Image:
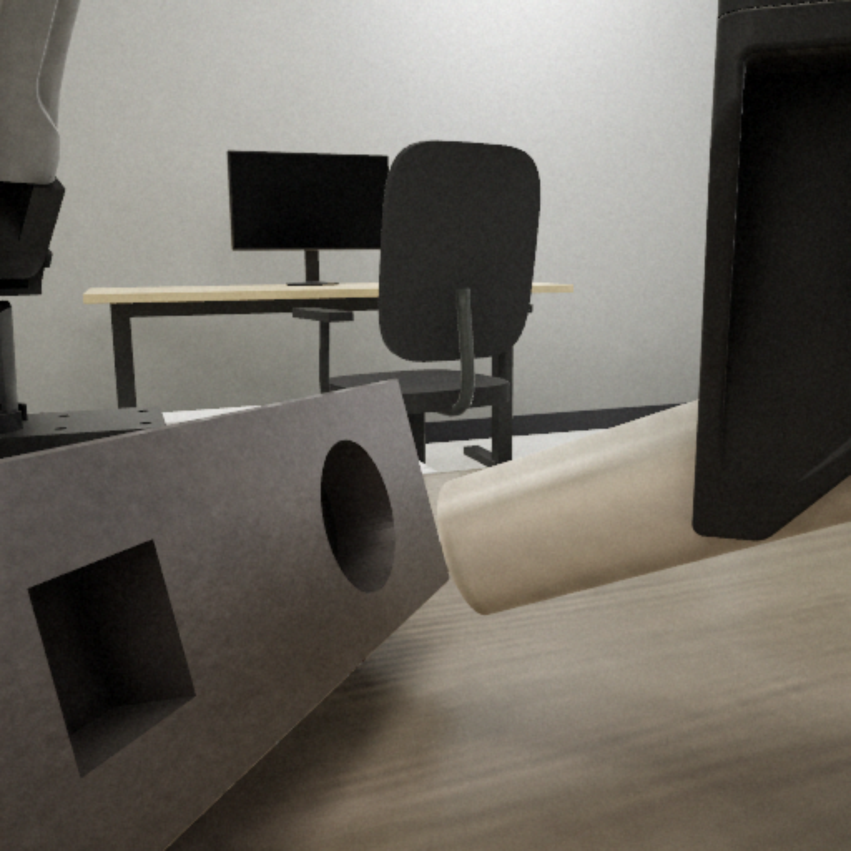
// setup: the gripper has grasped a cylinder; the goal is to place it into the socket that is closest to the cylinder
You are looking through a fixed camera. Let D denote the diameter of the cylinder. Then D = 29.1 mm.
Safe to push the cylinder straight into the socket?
Not yet. Tilt the cylinder's tail end 5° toward the bottom of the picture, pivoting on its leading end. Shift the cylinder 10.9 mm toward the top of the picture and 8.1 mm to the near side. Then slide it straight in.
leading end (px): (469, 546)
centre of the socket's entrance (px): (360, 515)
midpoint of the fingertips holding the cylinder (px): (731, 509)
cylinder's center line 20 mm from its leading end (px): (557, 521)
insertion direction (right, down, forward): [-0.91, 0.22, 0.35]
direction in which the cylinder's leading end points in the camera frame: [-0.88, 0.31, 0.36]
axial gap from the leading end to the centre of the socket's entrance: 19.7 mm
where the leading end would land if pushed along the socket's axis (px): (385, 562)
